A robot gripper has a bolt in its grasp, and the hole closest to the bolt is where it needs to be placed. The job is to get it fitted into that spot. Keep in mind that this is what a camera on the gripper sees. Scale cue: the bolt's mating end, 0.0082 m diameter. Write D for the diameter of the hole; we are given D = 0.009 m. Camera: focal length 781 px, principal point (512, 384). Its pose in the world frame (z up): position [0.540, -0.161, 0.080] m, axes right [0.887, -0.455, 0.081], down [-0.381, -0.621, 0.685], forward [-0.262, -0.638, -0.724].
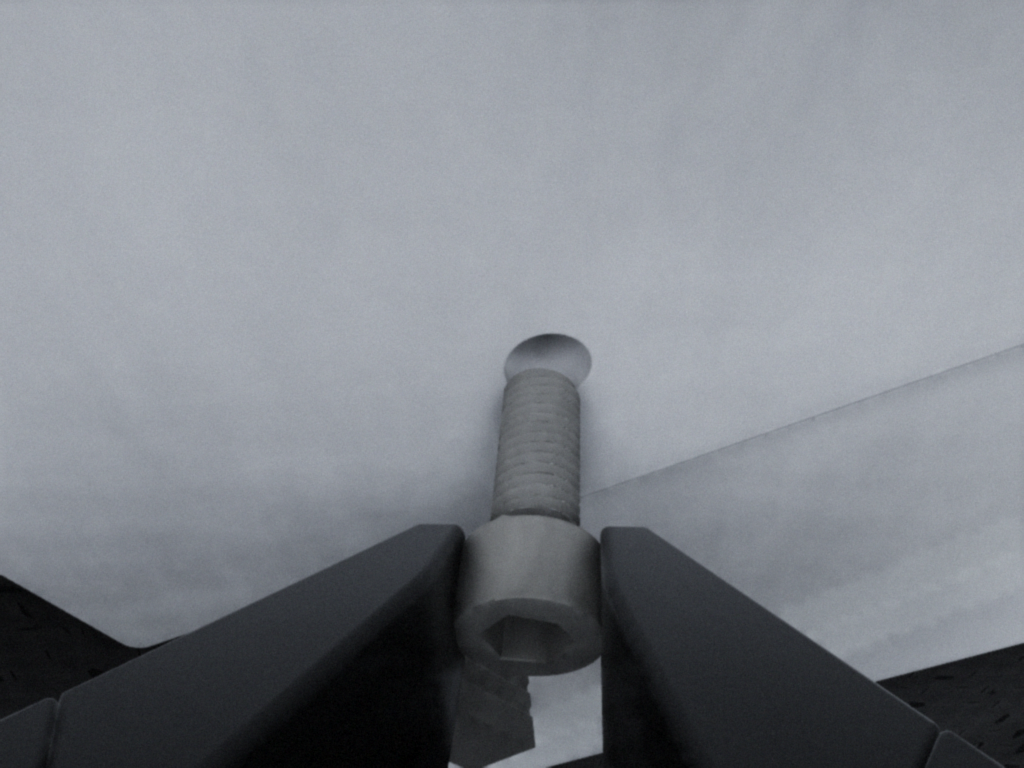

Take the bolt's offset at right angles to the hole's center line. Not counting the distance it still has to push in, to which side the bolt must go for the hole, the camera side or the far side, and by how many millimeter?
To the camera side, 3 mm.

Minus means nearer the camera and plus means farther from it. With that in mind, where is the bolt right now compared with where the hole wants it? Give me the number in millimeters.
+3 mm

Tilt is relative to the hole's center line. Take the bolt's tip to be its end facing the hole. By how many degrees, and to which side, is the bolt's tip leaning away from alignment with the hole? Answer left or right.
8 degrees, right

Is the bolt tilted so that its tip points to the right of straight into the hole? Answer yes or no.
yes

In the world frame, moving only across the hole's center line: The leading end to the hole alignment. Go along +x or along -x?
+x

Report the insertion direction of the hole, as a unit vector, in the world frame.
[0.00, 0.00, -1.00]

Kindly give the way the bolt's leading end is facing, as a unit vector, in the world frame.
[0.13, -0.07, -0.99]

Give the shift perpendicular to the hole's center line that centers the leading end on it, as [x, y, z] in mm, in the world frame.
[2.1, 2.8, 0.0]
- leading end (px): (541, 396)
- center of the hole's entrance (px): (548, 368)
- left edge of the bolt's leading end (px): (503, 398)
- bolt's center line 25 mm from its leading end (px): (530, 605)
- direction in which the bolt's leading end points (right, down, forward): [0.07, -0.69, 0.72]

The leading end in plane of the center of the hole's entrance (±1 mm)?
yes
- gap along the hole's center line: 1 mm
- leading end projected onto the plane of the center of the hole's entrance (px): (541, 392)
